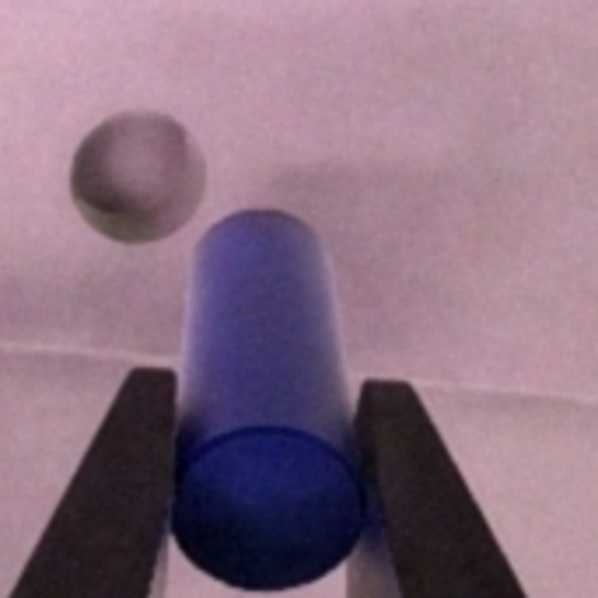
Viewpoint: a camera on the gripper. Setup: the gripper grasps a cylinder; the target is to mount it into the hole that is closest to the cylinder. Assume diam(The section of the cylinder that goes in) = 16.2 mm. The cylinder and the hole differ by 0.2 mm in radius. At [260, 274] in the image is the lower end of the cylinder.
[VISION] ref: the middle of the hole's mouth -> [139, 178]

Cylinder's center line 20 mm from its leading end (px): [261, 351]
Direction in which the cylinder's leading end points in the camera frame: [0.07, -0.49, 0.87]
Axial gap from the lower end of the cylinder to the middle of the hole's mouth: 20 mm
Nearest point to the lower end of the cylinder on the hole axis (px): [166, 221]
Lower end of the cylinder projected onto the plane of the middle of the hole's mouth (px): [224, 225]
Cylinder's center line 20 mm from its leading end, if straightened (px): [306, 336]
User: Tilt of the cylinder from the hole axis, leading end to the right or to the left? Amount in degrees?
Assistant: Right, 12.7°
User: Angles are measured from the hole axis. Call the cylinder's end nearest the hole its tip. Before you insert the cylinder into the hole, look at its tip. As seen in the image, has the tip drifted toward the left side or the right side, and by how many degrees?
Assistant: The right side, 12.7 degrees
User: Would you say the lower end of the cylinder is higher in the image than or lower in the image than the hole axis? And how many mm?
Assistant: Lower, 7 mm
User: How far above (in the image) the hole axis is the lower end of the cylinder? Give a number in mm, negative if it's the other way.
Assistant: -7
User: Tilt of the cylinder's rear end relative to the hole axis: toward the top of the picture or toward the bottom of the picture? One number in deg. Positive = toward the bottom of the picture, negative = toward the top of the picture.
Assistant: 4.7
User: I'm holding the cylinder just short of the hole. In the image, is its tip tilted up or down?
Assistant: Up
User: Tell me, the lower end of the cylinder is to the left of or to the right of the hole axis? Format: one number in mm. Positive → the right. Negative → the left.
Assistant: 11
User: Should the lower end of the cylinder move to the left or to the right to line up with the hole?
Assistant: Left
